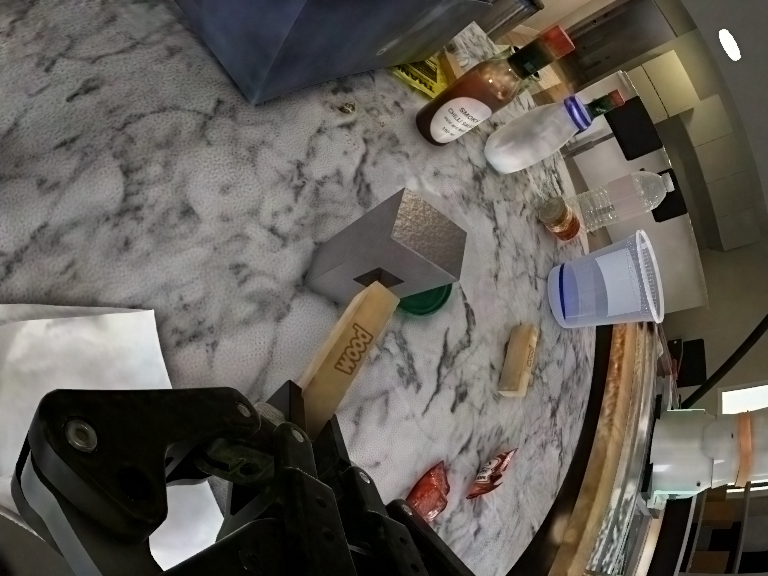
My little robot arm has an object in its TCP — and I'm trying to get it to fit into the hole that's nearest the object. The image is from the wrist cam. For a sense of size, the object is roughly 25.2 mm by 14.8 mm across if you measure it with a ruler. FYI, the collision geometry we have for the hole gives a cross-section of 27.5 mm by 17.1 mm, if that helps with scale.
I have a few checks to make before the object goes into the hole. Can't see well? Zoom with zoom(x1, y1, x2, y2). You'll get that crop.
zoom(200, 150, 520, 470)
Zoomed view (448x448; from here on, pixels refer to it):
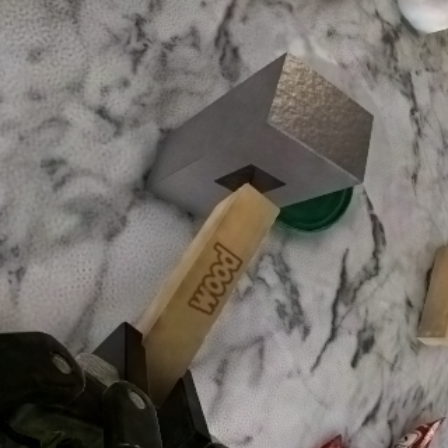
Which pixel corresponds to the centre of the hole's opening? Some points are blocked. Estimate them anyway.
(248, 182)
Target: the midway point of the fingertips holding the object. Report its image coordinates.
(135, 368)
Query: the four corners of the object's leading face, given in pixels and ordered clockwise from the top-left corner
(216, 204), (247, 181), (281, 209), (247, 228)
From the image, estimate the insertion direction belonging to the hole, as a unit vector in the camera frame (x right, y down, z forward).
[0.25, -0.88, 0.41]
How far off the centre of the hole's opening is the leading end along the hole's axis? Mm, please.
16.0 mm
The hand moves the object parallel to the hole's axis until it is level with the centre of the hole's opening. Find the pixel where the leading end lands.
(258, 167)
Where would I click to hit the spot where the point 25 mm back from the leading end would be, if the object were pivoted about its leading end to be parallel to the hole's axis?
(228, 274)
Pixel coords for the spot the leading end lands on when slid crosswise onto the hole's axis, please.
(237, 219)
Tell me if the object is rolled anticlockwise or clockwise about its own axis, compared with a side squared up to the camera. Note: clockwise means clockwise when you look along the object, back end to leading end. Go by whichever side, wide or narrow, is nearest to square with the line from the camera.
clockwise
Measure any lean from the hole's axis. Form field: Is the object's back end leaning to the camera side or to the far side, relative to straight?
The back end leans 8.8° to the camera side.
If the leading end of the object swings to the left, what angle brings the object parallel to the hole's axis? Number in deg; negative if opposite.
14.1
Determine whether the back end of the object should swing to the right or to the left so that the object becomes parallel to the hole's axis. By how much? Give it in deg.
right, 14.1 degrees
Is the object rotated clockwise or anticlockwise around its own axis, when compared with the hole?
anticlockwise
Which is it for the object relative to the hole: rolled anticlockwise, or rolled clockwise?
anticlockwise
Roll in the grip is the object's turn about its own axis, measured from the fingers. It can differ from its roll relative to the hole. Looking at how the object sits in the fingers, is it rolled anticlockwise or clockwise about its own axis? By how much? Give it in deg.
anticlockwise, 10.0 degrees
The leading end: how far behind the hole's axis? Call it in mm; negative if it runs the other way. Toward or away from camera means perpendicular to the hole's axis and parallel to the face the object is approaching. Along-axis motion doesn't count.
-15.0
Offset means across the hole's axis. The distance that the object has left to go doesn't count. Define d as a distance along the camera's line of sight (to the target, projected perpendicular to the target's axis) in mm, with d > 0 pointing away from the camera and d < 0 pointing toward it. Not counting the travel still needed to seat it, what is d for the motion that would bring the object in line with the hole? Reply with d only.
15.0
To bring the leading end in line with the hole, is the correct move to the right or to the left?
left
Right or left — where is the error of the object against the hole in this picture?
Right
